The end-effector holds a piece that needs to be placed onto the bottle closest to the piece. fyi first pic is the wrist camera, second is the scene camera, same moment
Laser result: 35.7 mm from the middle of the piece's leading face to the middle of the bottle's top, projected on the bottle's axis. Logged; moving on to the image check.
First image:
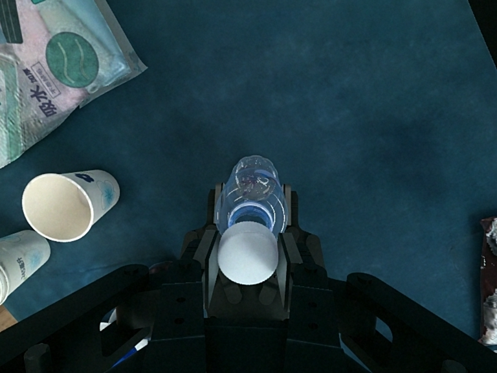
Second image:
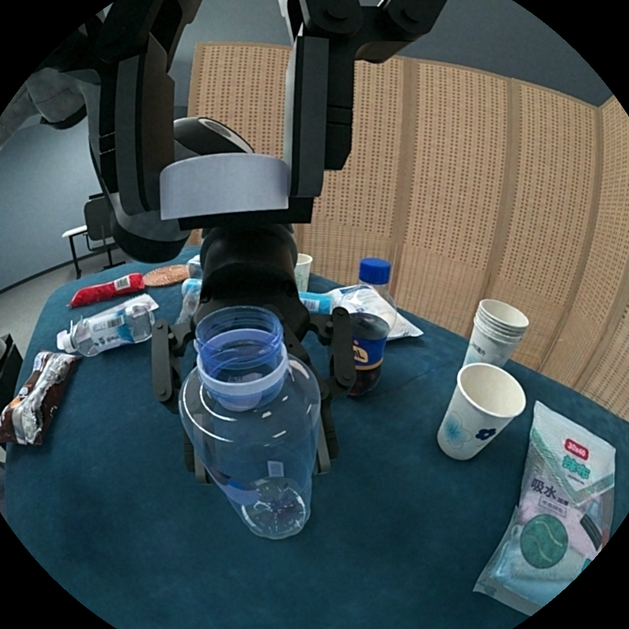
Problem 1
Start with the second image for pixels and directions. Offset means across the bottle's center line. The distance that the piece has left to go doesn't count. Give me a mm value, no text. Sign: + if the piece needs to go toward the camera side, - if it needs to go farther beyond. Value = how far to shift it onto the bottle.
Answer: -4.9
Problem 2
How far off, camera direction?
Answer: 4.9 mm too close to the camera.
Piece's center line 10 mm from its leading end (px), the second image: [223, 172]
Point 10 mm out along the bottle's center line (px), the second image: [234, 296]
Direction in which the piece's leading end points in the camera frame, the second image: [-0.01, 0.91, 0.41]
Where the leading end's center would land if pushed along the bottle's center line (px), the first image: [250, 224]
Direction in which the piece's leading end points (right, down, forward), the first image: [0.02, -0.31, 0.95]
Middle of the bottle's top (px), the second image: [237, 325]
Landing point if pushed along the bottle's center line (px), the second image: [235, 333]
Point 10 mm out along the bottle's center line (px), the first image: [249, 237]
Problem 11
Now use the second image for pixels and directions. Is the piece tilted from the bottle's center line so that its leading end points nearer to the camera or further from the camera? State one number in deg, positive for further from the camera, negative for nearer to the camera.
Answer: -5
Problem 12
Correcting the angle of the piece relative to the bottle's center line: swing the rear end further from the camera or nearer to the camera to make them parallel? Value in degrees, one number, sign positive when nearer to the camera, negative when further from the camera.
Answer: 5
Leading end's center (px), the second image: [224, 211]
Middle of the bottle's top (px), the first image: [249, 231]
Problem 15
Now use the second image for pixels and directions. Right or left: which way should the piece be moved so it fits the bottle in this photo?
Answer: right
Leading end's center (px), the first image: [248, 247]
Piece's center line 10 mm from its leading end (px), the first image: [247, 257]
